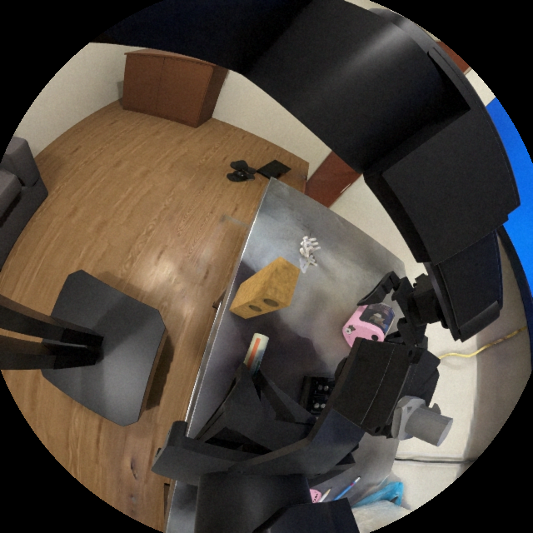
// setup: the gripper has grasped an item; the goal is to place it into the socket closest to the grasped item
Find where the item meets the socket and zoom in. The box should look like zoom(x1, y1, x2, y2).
zoom(200, 280, 320, 400)
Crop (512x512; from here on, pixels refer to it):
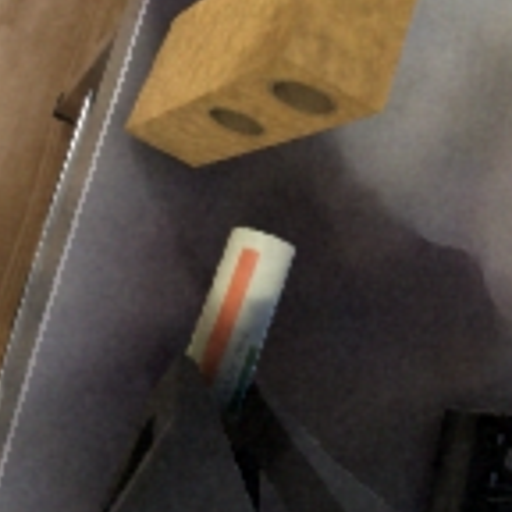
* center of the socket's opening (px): (302, 98)
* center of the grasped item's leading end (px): (264, 237)
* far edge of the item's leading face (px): (262, 244)
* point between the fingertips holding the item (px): (207, 388)
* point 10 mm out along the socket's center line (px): (288, 136)
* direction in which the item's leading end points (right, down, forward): [0.31, -0.78, 0.54]
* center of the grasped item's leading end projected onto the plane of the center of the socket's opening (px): (313, 102)

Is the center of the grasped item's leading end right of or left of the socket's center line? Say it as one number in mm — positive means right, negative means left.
2.7

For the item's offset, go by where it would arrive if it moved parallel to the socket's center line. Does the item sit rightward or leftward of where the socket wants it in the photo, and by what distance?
Rightward, 2.7 mm

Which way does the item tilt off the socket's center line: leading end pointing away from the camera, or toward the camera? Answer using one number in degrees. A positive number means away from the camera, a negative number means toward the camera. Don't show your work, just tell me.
1
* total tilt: 1°
